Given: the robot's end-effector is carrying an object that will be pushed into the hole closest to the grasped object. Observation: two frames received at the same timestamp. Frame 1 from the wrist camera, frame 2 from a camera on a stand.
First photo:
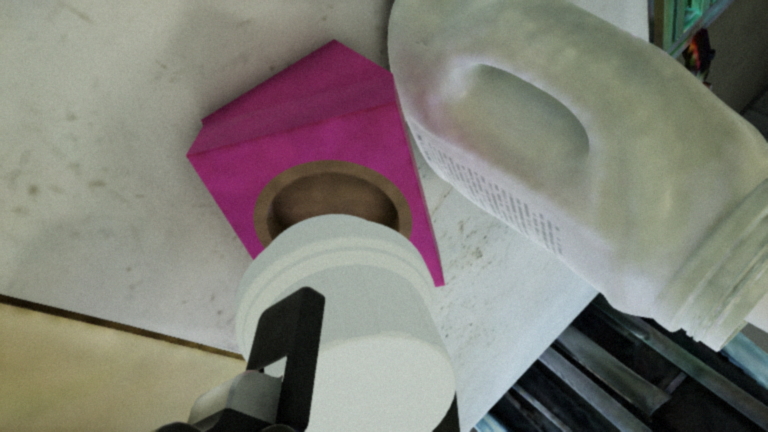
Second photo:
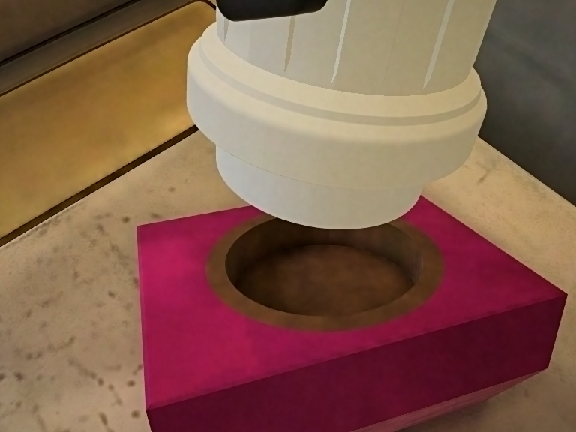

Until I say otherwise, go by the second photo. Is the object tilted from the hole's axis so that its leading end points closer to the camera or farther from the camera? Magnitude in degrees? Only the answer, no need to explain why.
12° farther
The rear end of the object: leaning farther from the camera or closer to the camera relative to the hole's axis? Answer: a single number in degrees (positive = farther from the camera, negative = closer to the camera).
-12
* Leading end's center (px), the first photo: [330, 275]
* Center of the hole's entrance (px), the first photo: [333, 226]
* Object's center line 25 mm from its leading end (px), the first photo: [340, 317]
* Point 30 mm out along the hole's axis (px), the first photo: [329, 275]
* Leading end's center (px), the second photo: [319, 162]
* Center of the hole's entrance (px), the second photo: [322, 253]
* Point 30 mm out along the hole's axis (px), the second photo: [320, 162]
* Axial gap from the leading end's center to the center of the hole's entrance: 30 mm
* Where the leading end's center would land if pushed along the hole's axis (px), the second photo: [321, 254]
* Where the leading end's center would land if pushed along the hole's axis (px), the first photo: [334, 227]
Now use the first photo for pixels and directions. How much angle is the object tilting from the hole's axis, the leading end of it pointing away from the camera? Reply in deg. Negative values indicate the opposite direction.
11
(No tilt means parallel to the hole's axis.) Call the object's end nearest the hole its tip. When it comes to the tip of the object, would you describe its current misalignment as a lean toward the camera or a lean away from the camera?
Away
